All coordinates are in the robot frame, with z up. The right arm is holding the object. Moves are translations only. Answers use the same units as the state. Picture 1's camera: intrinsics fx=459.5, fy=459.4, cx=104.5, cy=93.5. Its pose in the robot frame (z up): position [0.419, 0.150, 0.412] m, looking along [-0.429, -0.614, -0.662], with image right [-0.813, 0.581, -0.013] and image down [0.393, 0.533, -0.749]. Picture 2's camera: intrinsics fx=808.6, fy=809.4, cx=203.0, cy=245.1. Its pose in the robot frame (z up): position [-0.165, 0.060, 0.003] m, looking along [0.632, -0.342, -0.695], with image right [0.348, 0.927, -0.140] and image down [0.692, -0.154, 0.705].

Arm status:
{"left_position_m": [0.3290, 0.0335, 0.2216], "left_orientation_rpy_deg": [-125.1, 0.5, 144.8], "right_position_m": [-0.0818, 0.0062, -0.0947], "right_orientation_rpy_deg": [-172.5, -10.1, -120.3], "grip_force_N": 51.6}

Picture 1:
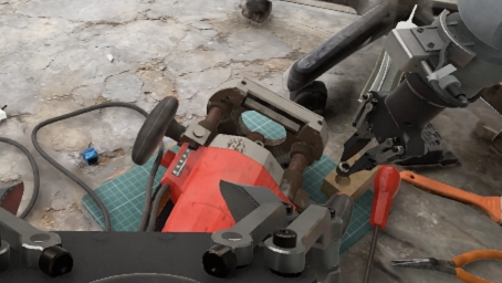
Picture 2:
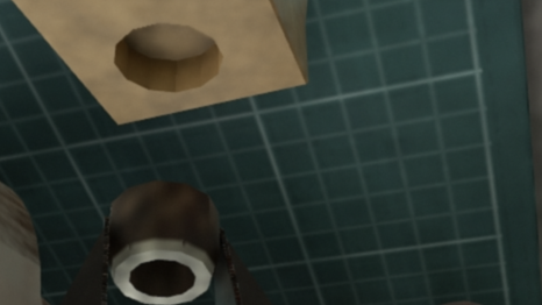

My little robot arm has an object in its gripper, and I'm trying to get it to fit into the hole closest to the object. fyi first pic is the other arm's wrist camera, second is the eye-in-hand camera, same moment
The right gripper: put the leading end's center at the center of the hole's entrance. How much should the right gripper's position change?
[-0.0136, 0.0012, -0.0282]
